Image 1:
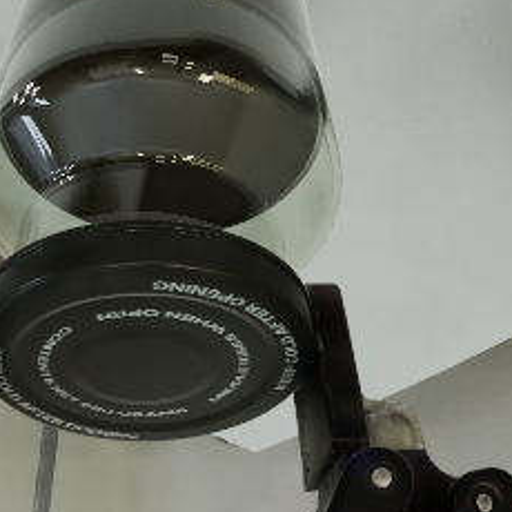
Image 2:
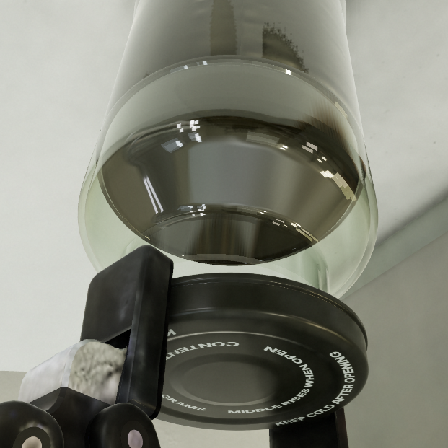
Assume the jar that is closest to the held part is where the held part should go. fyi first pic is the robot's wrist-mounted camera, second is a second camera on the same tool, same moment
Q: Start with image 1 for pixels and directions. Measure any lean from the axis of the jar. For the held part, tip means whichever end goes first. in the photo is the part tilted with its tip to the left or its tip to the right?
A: left
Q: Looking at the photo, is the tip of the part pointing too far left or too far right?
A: It's pointing too far left.
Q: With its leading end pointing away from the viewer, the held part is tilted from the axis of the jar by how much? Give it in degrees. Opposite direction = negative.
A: 0
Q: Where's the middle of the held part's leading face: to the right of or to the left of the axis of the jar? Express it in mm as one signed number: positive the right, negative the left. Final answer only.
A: -0.4
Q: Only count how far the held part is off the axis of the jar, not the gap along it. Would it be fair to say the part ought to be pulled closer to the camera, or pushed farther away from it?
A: pushed
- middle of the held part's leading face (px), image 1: [143, 330]
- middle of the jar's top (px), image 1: [147, 307]
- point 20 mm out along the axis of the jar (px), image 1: [141, 389]
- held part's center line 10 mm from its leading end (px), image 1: [143, 373]
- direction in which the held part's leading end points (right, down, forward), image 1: [0.01, -0.73, 0.68]
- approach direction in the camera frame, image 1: [0.06, -0.73, 0.68]
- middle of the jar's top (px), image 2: [218, 326]
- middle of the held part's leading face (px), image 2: [229, 349]
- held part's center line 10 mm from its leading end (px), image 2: [229, 385]
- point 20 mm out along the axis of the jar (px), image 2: [214, 393]
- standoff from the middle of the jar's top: 9.1 mm
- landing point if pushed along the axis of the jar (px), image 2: [231, 319]
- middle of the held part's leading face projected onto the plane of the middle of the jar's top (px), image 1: [146, 293]
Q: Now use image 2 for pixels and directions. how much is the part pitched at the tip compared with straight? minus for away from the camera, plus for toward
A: +3°
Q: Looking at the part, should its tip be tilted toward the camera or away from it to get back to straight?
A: away
